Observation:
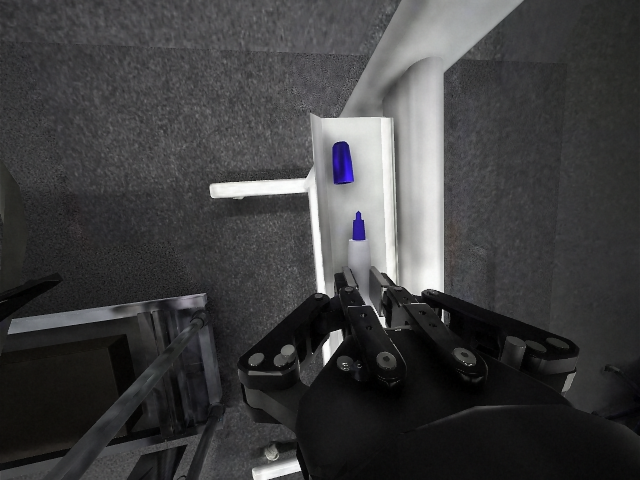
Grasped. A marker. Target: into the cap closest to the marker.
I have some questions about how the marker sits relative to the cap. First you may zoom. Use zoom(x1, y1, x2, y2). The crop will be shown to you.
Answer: zoom(280, 160, 400, 280)
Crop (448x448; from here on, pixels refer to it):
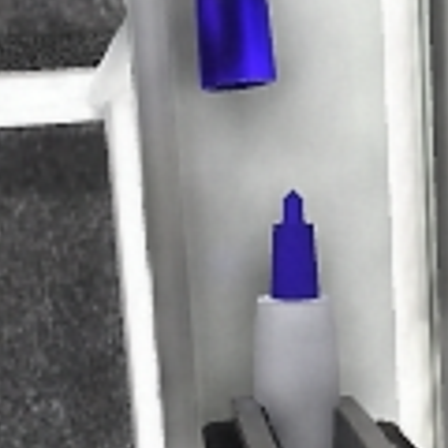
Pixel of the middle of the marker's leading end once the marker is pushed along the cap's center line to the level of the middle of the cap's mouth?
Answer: [283, 78]
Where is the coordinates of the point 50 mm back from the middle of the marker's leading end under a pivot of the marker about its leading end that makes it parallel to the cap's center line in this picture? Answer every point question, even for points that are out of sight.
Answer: [313, 428]
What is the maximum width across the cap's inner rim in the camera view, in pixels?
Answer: 59 px
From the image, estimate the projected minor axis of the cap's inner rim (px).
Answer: 7 px
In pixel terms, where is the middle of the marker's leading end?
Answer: [292, 188]
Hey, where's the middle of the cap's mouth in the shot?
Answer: [238, 86]
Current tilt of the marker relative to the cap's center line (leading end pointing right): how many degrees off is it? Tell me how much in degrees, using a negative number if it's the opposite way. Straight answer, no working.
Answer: 4
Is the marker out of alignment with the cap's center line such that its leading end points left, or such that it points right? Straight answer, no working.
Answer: Right
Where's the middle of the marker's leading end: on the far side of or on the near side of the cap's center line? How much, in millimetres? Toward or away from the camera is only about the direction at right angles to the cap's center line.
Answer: Can't tell exactly from this view: probably between 8.0 mm to the near side and 18.0 mm to the far side. A closer look or another angle would help.
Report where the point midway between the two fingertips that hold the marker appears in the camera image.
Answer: [292, 432]
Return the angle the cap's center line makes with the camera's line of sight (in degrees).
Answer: 83 degrees
